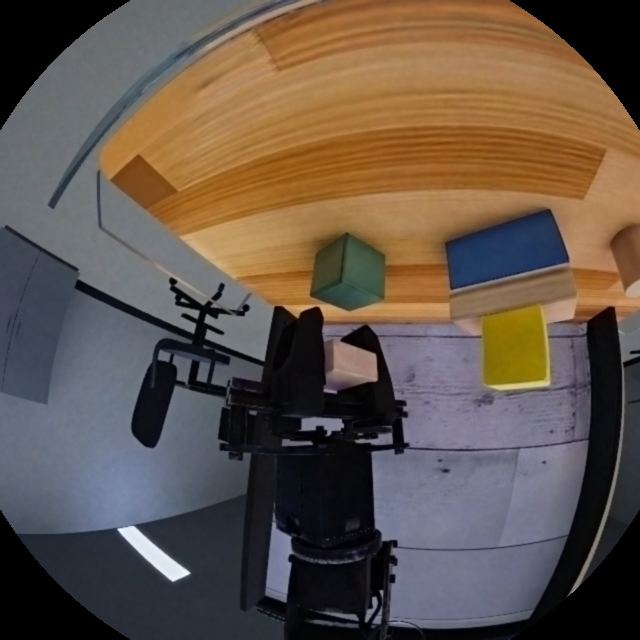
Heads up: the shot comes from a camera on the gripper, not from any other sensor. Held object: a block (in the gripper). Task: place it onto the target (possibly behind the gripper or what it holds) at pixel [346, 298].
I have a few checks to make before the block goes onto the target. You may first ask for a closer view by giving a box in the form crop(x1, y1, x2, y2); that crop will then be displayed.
crop(260, 240, 430, 410)
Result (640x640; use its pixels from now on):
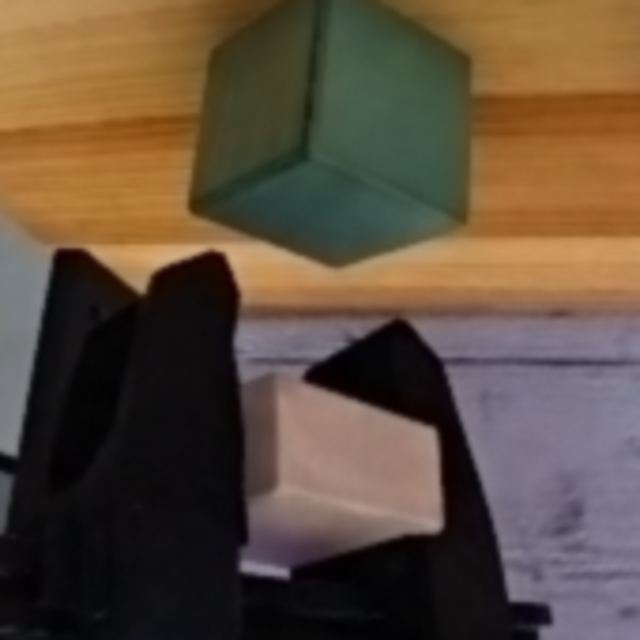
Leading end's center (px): [281, 430]
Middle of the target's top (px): [324, 221]
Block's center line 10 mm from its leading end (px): [282, 502]
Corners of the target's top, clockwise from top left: [180, 214], [308, 152], [472, 230], [336, 273]
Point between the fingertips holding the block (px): [264, 322]
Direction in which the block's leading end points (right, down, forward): [0.00, -0.89, 0.46]
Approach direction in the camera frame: [0.12, -0.94, 0.31]
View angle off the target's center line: 67°
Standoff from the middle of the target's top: 30.5 mm
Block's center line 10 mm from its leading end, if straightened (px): [272, 504]
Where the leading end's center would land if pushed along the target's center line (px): [304, 217]
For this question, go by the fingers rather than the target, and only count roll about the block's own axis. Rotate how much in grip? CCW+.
+8°
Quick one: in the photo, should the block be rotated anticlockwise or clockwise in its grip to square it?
It should be rotated anticlockwise in its grip.
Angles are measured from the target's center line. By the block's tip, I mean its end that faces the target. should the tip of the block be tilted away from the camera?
no
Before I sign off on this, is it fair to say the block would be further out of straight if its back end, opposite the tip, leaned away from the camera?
No
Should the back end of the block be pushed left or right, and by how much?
Left, 7°
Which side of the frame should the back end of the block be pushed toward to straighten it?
Left
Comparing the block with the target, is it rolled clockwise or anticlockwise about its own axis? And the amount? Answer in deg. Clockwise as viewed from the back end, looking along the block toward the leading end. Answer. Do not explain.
6° clockwise
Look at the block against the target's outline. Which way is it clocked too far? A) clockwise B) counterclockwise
A
